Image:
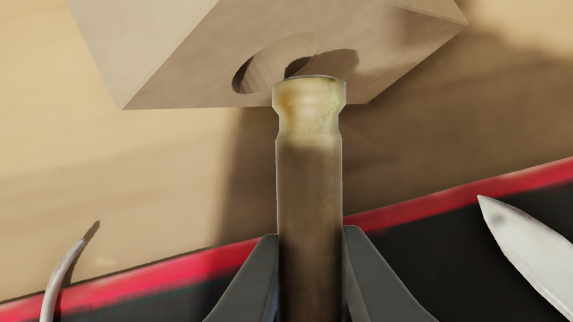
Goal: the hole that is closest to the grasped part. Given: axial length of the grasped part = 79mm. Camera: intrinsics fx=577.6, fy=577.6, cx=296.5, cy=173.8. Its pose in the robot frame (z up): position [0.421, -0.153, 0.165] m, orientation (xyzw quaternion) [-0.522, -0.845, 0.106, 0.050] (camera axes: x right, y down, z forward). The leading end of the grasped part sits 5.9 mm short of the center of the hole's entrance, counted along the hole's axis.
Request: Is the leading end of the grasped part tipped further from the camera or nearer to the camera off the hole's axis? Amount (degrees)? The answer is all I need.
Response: 8° nearer

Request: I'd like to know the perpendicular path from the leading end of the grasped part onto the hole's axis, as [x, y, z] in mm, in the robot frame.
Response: [3.5, -2.5, 0.0]

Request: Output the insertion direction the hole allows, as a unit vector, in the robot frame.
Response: [-0.58, -0.81, 0.00]

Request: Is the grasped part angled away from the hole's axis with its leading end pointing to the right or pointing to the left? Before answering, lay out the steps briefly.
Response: Leading end at (308, 79)
30 mm back along its center line: (315, 230)
If it were straight, that would be at (382, 211)
The difference has a component of 69.0 px to the left
At about 5.19 px/mm, that's 69.0 / 5.19 = 13.3 mm
Its rear end leans asin(13.3 / 30) = 26° that way, so its leading end points to the right
Answer: Right

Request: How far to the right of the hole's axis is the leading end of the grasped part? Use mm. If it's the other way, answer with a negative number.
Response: 4.3

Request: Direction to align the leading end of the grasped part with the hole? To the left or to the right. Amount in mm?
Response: 4.3 mm left
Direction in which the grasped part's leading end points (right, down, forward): [-0.04, -1.00, 0.04]
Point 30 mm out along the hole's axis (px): (347, 194)
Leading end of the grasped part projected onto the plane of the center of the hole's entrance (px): (294, 55)
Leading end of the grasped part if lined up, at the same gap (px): (289, 89)
